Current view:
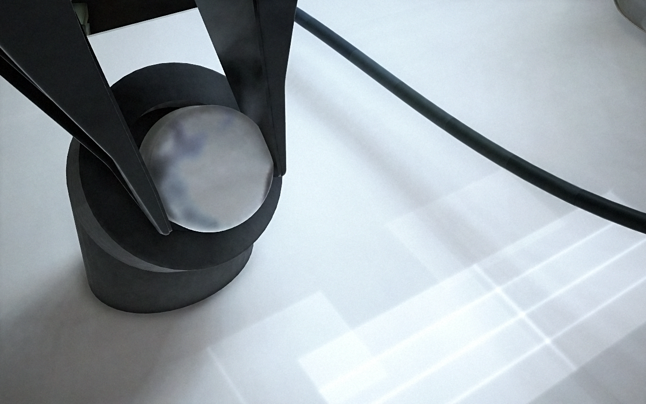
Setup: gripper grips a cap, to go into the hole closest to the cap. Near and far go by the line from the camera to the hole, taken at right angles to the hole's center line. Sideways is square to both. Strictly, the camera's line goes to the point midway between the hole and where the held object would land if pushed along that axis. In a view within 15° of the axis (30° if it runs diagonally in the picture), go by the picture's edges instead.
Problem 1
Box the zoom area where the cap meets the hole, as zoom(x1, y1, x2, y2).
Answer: zoom(70, 60, 320, 310)
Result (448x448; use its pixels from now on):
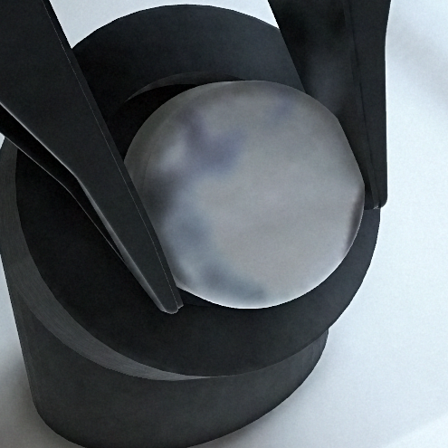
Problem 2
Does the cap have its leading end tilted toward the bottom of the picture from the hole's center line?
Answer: No
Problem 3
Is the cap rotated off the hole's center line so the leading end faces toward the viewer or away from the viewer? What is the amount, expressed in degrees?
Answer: 8° away
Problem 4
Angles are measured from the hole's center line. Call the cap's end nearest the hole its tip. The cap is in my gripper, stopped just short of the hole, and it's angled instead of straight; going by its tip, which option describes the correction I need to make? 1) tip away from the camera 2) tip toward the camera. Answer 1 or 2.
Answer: 2
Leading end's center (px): [230, 190]
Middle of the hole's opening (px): [211, 187]
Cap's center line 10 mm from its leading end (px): [246, 194]
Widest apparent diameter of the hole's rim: 240 px
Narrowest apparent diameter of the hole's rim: 227 px
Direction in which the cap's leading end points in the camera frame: [-0.44, -0.12, 0.89]
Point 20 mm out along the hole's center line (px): [246, 170]
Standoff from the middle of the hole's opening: 9 mm
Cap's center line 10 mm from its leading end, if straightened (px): [248, 182]
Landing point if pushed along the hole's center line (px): [215, 197]
